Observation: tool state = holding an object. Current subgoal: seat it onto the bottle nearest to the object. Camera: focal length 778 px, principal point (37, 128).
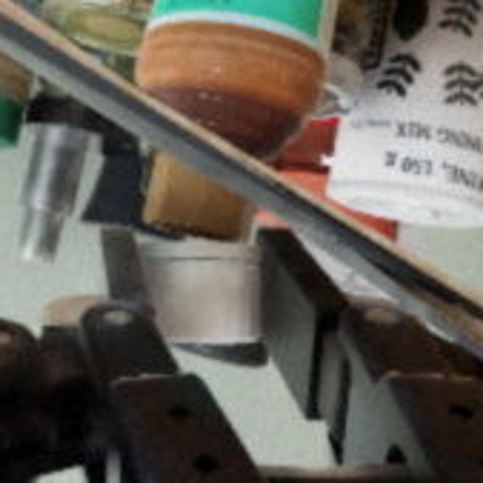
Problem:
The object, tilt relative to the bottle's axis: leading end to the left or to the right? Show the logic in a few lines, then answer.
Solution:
Leading end at (189, 246)
10 mm back along its center line: (190, 294)
If it were straight, that would be at (179, 293)
The difference has a component of 11.3 px to the right
At about 4.84 px/mm, that's 11.3 / 4.84 = 2.3 mm
Its tail end leans asin(2.3 / 10) = 13° that way, so its leading end points to the left
Final answer: Left

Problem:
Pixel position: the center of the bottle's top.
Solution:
(194, 232)

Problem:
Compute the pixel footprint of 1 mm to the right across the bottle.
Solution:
4.4

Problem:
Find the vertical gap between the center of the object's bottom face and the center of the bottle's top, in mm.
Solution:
4.6 mm

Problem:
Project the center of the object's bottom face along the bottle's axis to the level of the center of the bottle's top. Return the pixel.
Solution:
(193, 225)
